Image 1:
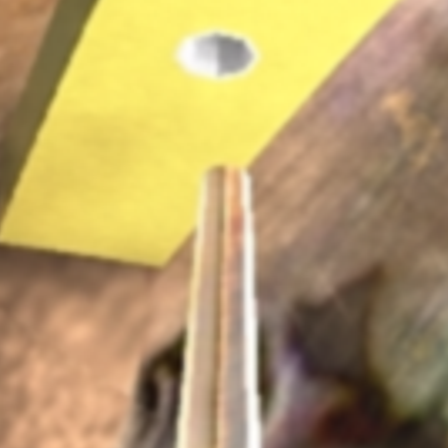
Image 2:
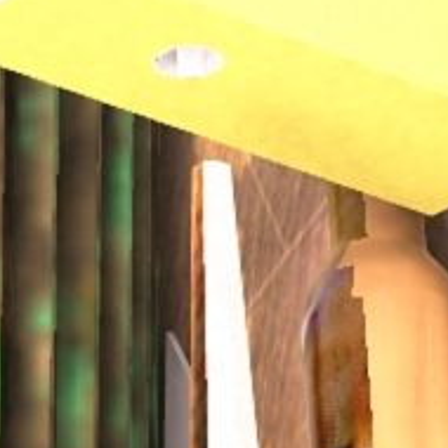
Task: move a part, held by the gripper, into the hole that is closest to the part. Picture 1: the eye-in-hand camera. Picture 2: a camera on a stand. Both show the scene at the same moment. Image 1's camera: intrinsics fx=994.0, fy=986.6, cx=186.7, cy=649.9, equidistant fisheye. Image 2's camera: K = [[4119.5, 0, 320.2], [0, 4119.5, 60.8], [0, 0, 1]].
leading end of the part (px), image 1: (225,176)
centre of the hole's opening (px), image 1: (216,55)
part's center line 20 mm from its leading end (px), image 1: (221,316)
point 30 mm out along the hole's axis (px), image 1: (211,247)
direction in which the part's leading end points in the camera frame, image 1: [0.04, -1.00, 0.05]
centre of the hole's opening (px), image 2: (187,62)
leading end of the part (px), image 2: (211,169)
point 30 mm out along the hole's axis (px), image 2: (195,244)
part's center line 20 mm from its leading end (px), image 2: (217,293)
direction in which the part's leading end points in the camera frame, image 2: [-0.05, -0.89, 0.45]
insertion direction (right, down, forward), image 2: [-0.05, -0.89, 0.45]
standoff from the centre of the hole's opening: 18.2 mm
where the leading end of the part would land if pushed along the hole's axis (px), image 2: (207,59)
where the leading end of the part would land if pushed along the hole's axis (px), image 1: (228,66)

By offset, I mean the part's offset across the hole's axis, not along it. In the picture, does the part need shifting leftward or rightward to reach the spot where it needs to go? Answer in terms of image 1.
It needs shifting leftward.

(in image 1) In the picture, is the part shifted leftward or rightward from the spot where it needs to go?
It's shifted rightward.

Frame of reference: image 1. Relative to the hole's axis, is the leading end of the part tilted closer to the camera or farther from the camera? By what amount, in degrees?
0 degrees

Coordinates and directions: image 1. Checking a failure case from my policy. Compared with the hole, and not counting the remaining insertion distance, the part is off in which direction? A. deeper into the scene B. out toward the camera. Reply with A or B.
A

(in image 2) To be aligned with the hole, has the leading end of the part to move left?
yes

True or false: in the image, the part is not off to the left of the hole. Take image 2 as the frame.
True
